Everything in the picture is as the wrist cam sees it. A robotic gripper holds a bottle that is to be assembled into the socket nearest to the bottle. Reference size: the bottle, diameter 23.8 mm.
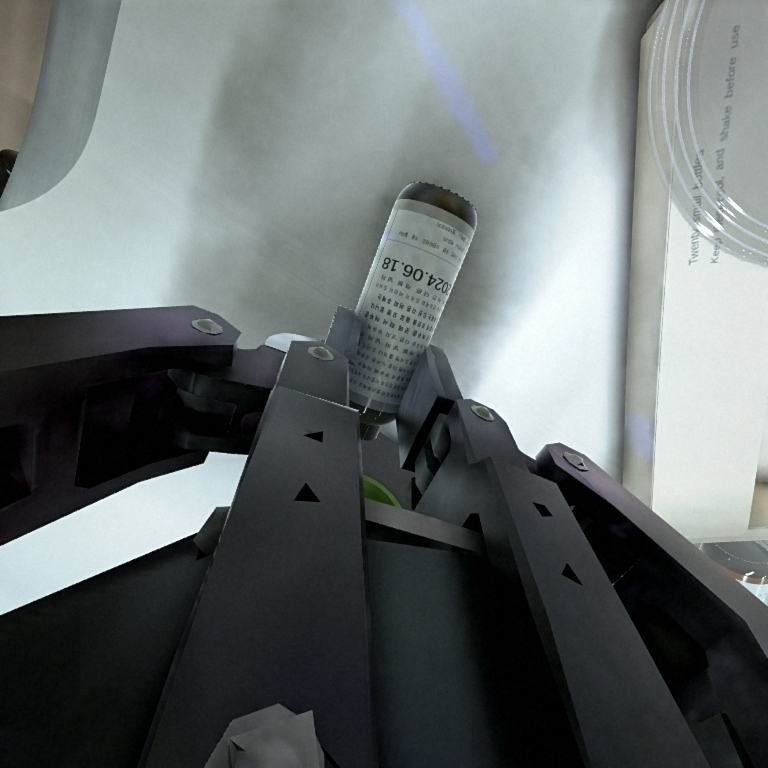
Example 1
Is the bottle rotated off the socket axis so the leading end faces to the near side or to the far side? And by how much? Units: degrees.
Near side, 7°
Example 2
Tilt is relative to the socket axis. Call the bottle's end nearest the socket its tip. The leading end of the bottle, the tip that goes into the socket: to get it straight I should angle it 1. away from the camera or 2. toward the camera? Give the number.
1
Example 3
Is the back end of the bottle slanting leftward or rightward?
It slants leftward.
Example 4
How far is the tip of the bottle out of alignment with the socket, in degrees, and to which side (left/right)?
10 degrees, right
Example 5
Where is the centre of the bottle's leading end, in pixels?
(353, 427)
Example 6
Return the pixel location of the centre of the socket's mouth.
(367, 504)
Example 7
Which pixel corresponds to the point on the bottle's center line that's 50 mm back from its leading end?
(412, 274)
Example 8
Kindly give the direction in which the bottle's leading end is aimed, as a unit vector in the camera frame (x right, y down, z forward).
[-0.36, 0.91, 0.20]
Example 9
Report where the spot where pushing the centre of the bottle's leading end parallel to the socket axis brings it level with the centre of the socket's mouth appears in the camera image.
(323, 476)
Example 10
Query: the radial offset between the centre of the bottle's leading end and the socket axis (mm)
17.4 mm
